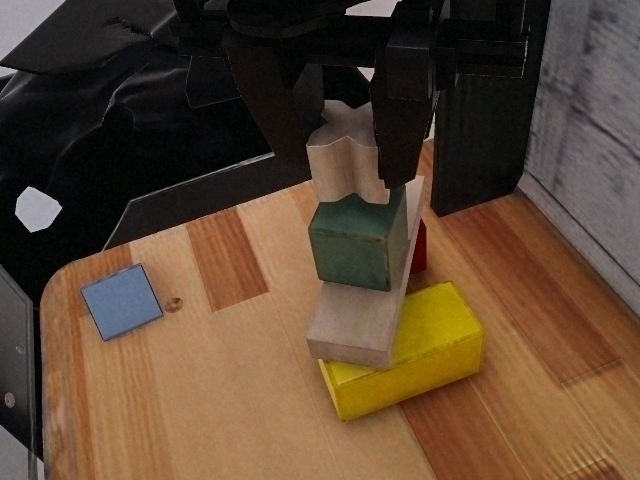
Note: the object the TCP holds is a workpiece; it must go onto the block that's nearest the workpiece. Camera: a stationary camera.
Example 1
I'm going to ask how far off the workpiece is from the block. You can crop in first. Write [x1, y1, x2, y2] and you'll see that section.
[250, 80, 450, 280]
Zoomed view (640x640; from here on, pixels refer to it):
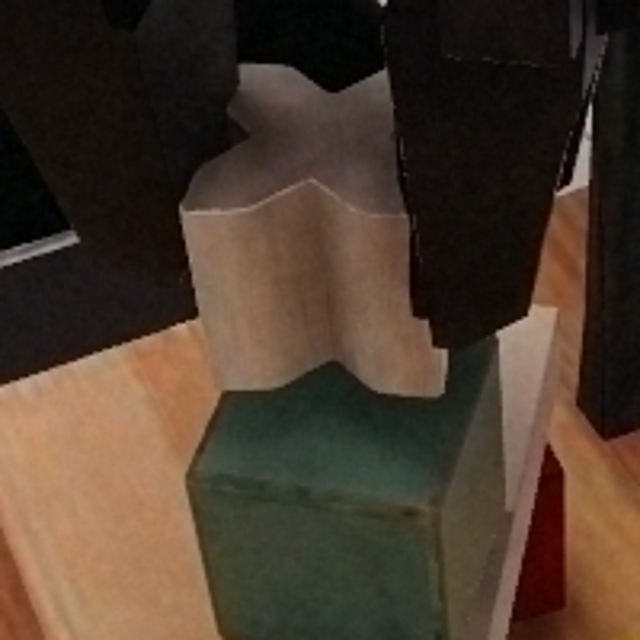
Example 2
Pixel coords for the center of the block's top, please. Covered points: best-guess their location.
x=343, y=400
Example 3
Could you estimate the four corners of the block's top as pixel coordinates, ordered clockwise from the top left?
x=260, y=296, x=501, y=325, x=437, y=517, x=178, y=478
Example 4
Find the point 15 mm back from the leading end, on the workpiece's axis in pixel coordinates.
x=331, y=208
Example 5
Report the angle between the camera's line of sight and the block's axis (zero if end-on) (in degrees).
46
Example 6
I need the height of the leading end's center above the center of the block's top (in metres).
0.010
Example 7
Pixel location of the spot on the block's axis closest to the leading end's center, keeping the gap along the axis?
x=335, y=335
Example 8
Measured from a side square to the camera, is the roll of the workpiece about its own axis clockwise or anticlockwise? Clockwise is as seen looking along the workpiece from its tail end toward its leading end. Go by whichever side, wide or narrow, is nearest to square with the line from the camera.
clockwise
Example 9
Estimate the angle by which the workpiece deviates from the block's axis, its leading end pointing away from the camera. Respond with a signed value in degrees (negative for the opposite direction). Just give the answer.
0
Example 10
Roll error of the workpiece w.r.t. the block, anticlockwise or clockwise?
anticlockwise
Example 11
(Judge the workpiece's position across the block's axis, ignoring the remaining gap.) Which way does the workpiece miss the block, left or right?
right
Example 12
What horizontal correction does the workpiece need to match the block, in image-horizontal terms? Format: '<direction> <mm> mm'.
left 1 mm
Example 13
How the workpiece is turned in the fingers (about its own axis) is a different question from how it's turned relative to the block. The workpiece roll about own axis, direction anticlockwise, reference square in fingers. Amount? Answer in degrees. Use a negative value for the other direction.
7
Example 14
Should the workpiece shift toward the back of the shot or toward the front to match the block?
Toward the front
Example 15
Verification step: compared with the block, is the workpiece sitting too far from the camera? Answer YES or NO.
YES
